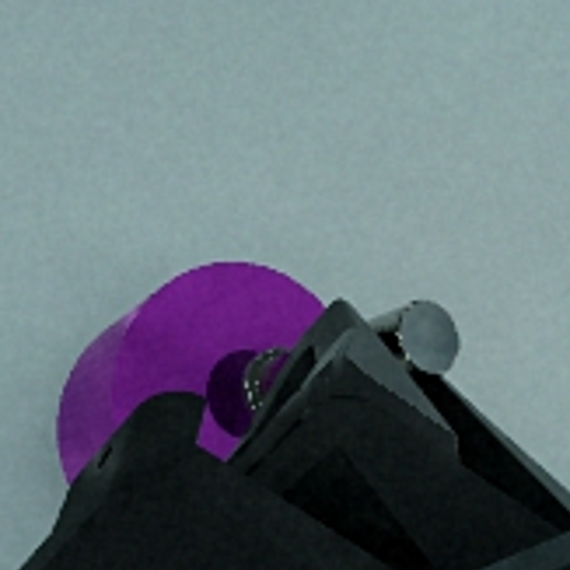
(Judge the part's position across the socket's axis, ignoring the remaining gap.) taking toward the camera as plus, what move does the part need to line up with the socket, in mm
-1.7 mm
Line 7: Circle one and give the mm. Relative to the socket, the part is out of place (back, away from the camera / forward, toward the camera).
Forward, toward the camera, 1.7 mm
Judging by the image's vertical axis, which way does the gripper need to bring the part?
Up
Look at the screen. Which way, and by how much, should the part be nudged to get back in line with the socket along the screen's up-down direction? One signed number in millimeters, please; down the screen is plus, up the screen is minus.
-1.7 mm
